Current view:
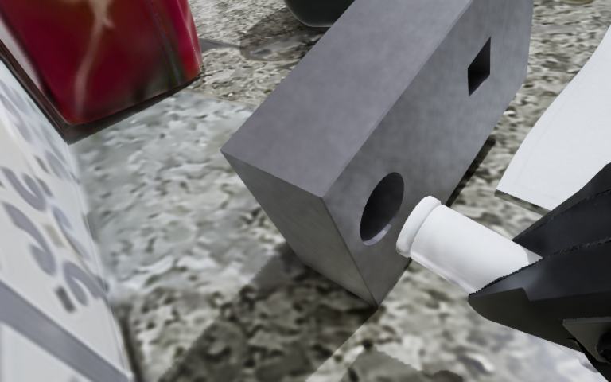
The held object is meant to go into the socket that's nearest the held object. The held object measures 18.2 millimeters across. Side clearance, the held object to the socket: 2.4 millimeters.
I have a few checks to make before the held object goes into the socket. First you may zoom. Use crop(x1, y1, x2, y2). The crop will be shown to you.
crop(310, 110, 540, 340)
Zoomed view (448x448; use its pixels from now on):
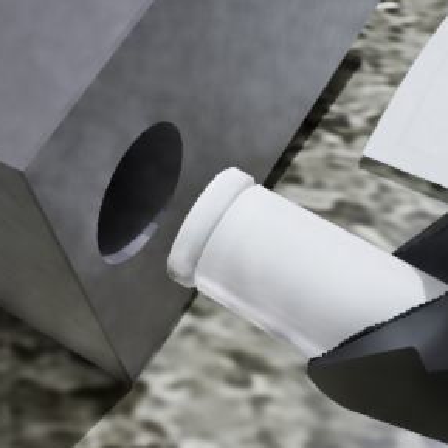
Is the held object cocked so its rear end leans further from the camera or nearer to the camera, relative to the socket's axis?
Further
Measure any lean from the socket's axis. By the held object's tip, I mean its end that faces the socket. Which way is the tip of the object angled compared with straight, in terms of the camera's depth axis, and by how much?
Toward the camera, 8°
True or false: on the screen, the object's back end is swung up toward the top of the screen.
False
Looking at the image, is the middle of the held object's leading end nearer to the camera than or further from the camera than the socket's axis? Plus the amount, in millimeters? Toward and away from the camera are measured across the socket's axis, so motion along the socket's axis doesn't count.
Further, 0.3 mm
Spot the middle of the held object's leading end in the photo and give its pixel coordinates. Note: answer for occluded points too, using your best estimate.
(199, 221)
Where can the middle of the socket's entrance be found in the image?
(141, 193)
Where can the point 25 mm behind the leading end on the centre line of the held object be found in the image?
(366, 316)
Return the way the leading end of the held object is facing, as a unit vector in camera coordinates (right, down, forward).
[-0.77, -0.47, 0.44]
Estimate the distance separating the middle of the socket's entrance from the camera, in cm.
12.8 cm
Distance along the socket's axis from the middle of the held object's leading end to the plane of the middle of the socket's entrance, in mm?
9.8 mm
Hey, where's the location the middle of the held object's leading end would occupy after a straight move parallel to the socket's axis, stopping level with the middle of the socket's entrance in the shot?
(141, 195)
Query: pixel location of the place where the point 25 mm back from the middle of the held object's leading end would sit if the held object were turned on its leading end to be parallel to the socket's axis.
(373, 298)
